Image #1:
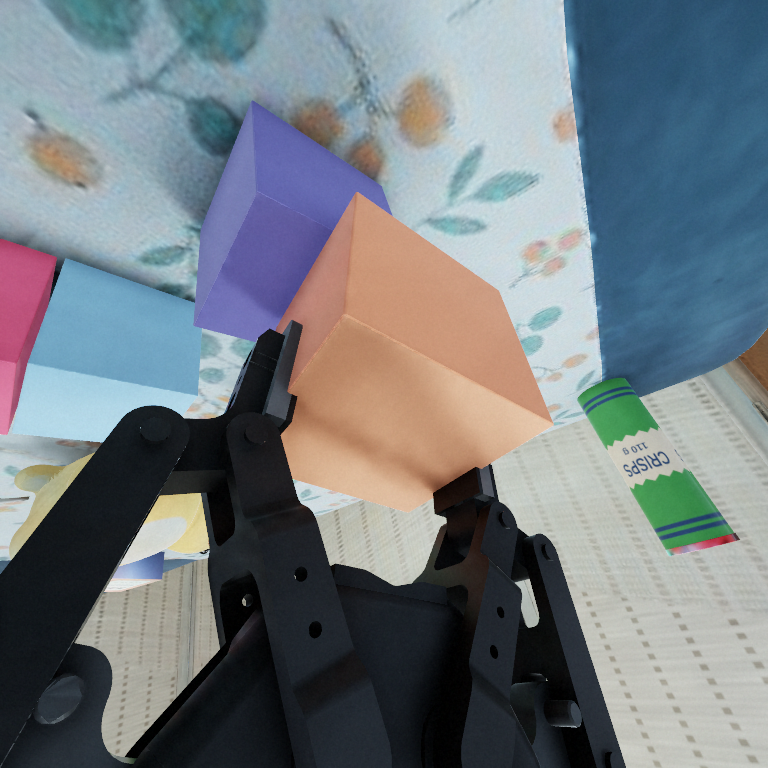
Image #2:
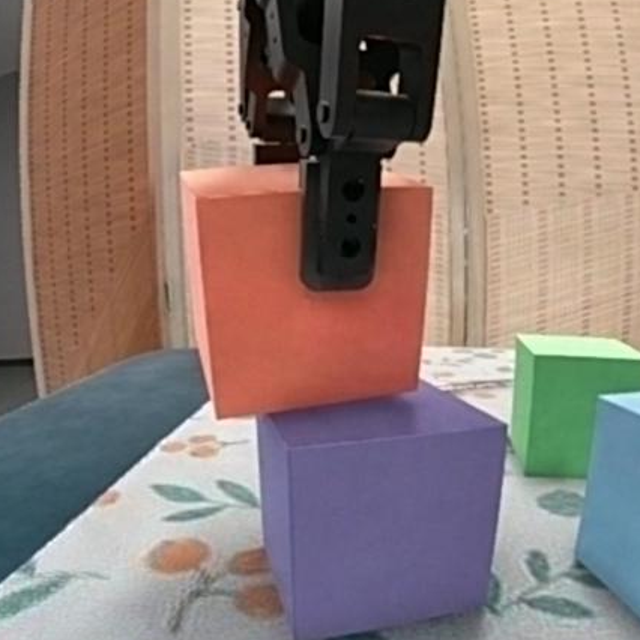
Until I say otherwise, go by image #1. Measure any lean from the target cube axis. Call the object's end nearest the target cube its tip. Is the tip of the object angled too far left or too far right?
Too far right
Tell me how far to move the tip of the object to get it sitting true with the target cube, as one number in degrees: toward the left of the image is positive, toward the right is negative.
10°
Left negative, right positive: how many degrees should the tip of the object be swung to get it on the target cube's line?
-10°
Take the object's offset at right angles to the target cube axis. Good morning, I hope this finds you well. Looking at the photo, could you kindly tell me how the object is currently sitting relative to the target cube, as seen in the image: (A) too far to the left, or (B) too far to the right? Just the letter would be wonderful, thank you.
B
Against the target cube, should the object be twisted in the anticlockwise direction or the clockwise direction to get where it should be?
clockwise
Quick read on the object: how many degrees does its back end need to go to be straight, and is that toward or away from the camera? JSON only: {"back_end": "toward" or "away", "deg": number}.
{"back_end": "away", "deg": 12}
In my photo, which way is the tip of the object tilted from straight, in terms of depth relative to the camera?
Away from the camera
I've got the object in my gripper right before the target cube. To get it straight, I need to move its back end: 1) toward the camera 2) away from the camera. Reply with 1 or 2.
2
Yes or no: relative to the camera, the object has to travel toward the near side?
Yes
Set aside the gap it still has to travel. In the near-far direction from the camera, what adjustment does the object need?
Move it nearer the camera.
